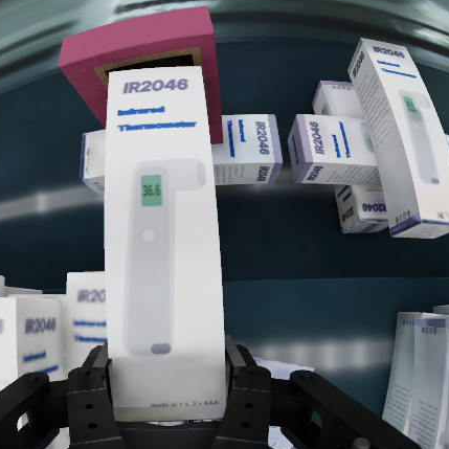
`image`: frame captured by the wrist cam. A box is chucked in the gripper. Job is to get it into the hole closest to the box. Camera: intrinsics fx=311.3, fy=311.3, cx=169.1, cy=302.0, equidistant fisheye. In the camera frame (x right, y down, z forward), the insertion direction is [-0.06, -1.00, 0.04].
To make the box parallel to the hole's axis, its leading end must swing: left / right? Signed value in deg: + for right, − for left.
-1
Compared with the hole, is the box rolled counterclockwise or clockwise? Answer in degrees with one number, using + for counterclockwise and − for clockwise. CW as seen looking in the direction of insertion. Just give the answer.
-9
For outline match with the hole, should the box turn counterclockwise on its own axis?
yes
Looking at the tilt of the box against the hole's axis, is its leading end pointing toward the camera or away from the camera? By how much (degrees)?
0°
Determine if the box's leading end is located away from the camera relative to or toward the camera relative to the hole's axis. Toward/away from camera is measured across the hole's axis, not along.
toward
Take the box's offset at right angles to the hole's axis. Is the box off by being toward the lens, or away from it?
Toward the lens, 1.9 mm.
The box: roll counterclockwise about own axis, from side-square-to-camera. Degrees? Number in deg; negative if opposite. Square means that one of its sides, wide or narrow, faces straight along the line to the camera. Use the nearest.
+2
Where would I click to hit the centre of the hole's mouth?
(156, 87)
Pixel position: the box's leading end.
(157, 93)
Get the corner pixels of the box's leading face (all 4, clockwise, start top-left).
(109, 71), (200, 65), (196, 114), (123, 118)
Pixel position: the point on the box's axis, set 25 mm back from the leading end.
(158, 127)
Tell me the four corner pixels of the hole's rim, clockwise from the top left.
(104, 71), (191, 53), (201, 104), (129, 115)
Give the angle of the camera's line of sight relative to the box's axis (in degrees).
50°
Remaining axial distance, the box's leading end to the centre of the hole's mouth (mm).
6.9 mm
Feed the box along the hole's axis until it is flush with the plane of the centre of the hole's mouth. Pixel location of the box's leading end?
(156, 85)
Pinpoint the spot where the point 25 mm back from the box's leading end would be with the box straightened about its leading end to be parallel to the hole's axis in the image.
(159, 126)
